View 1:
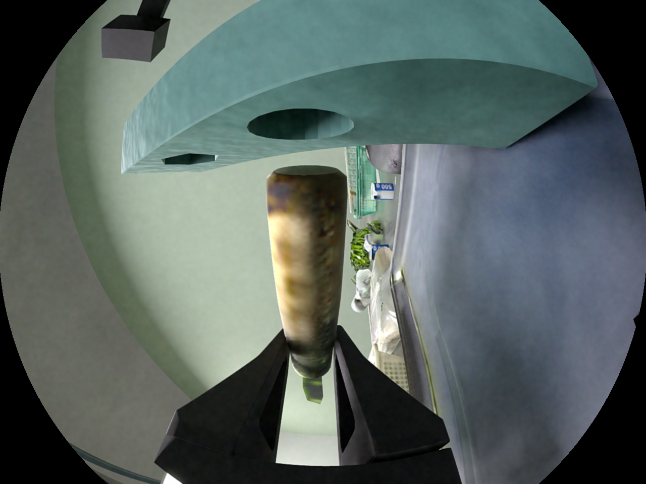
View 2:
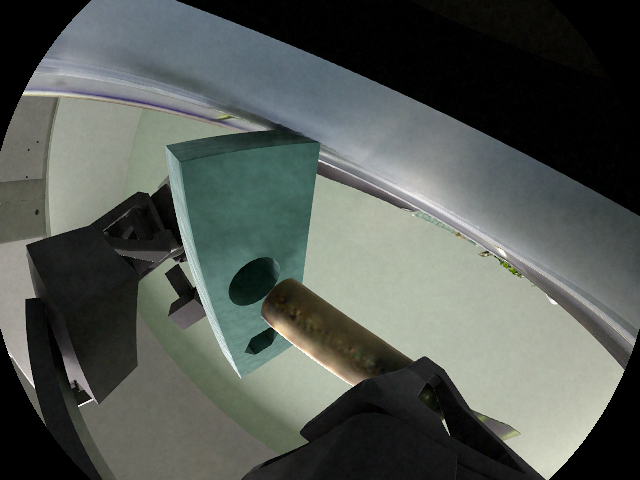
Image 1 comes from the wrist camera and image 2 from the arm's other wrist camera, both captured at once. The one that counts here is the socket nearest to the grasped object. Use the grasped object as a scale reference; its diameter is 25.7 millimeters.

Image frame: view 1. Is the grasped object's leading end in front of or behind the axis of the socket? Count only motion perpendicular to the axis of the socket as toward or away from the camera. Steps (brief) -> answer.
View 1: leading end at [306, 169], socket at [300, 127]
View 2: leading end at [274, 295], socket at [255, 282]
Let g be the gap along the axis, d the offset away from view 1's camera, and s the offset to the right in view 1
s ≈ 1.7 mm
In view 1 it looks 13.1 mm out along the axis: 0.96 g + 0.29 d = 13.1
In view 2 it looks 2.9 mm across the axis (right is positive): 0.56 d + 0.83 s = 2.9
Solving: g = 12.8 mm, d = 2.7 mm
So: Behind
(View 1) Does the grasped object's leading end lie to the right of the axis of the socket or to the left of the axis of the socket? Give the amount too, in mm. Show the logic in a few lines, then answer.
Leading end at [306, 169], socket at [300, 127]
Gap along the axis ≈ 12.9 mm
Pushed straight in, it lands at [306, 129]
Its miss has a component of 5.6 px to the right
Scale that way ≈ 3.28 px/mm
Offset = 5.6 / 3.28 = 1.7 mm
So: 1.7 mm right
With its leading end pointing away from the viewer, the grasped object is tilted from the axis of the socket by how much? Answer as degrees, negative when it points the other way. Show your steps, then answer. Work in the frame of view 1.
Leading end at [306, 169]
50 mm back along its center line: [309, 296]
If it were straight, that would be at [311, 316]
The difference has a component of 16.2 px away from the viewer
At about 1.23 px/mm, that's 16.2 / 1.23 = 13.2 mm
Its rear end leans asin(13.2 / 50) = 15° that way, so its leading end points toward the viewer
So: -15
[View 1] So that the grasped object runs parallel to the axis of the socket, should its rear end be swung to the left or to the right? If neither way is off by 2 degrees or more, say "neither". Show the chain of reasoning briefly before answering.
Leading end at [306, 169]
50 mm back along its center line: [309, 296]
If it were straight, that would be at [311, 316]
The difference has a component of 0.9 px to the left
At about 2.62 px/mm, that's 0.9 / 2.62 = 0.3 mm
Its rear end leans asin(0.3 / 50) = 0° that way
So: neither
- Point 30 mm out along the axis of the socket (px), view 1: [302, 225]
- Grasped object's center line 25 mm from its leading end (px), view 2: [315, 326]
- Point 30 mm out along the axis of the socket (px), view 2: [291, 322]
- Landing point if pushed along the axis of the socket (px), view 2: [260, 280]
